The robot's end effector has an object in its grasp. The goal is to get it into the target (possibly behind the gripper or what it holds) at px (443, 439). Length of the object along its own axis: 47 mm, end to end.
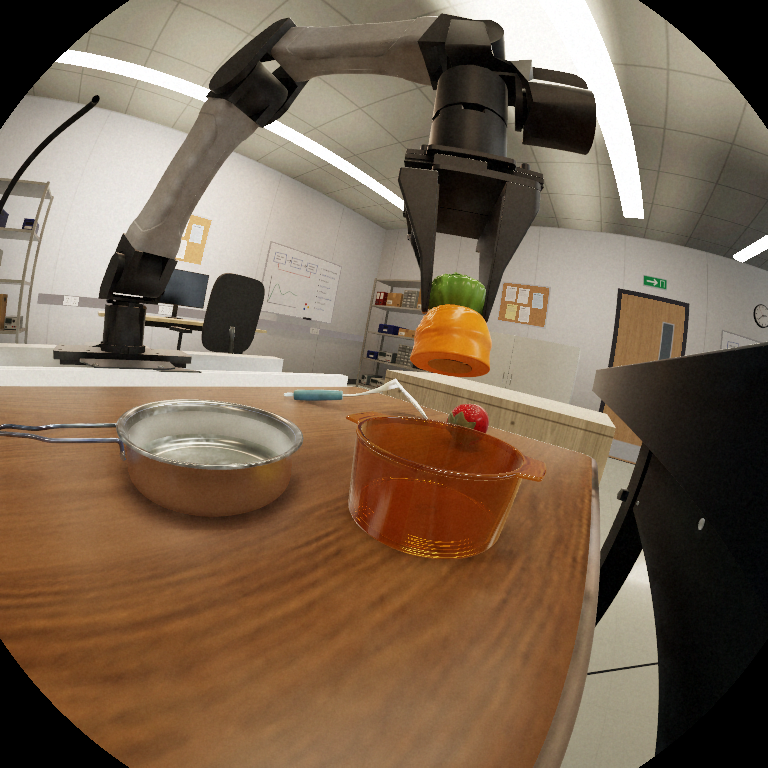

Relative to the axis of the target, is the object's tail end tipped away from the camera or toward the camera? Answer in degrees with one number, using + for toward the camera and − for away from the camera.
-18
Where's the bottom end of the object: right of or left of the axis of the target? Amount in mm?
Left, 4.4 mm
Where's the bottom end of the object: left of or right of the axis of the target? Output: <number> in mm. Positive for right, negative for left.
-4.4
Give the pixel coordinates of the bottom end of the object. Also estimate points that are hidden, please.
(449,367)
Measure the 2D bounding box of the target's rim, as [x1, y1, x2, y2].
[362, 416, 522, 473]
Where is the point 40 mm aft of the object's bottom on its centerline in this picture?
(459,291)
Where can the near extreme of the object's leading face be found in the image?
(450,354)
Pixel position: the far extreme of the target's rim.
(446,423)
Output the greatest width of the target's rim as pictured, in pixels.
165 px
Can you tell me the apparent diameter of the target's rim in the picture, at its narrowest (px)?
45 px
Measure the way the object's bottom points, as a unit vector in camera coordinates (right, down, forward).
[-0.19, 0.96, -0.19]
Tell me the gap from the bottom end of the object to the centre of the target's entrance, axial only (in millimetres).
34.5 mm
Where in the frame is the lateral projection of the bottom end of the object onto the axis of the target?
(458,368)
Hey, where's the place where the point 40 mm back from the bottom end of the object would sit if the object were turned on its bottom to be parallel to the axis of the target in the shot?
(464,283)
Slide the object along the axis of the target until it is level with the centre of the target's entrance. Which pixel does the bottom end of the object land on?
(434,438)
